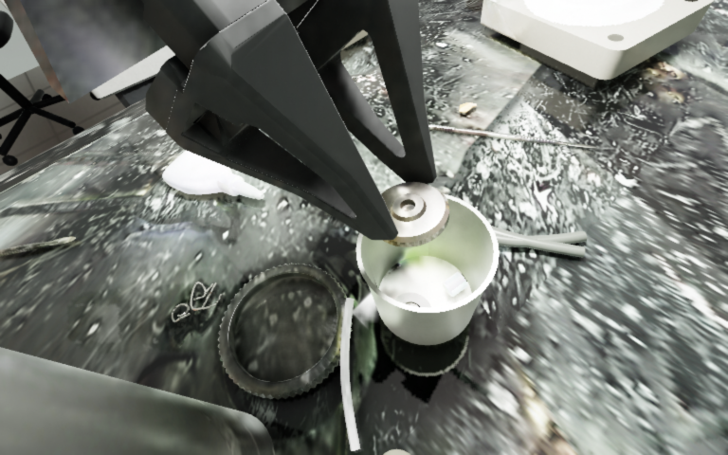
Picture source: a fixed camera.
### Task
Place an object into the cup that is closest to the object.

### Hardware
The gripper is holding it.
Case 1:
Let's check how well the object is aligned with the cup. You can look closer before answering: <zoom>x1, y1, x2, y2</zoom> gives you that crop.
<zoom>310, 110, 560, 360</zoom>
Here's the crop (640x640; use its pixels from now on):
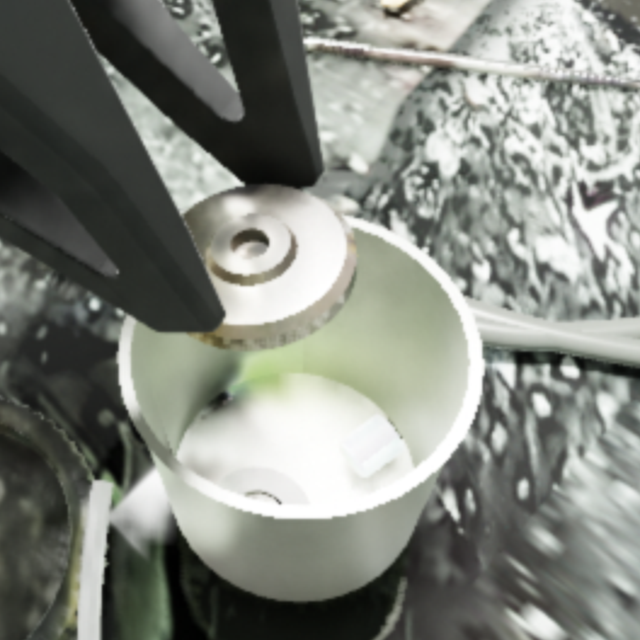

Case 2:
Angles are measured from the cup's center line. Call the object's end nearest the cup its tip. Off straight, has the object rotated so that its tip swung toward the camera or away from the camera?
Toward the camera

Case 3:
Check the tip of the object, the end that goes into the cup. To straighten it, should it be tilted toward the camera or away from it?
Away from it
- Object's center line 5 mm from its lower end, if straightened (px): (254, 253)
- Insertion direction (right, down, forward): [0.14, 0.57, 0.81]
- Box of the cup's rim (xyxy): [129, 219, 469, 505]
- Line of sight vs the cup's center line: 32°
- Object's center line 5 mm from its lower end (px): (251, 252)
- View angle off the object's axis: 40°

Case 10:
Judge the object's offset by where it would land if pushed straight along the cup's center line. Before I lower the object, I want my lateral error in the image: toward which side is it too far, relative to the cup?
The left.

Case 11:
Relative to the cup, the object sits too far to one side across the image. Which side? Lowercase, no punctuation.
left
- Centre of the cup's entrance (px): (294, 346)

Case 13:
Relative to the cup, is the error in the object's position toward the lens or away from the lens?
Away from the lens
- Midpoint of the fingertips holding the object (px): (244, 252)
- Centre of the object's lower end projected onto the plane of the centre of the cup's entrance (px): (257, 328)
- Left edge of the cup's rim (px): (129, 347)
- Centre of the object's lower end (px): (255, 272)
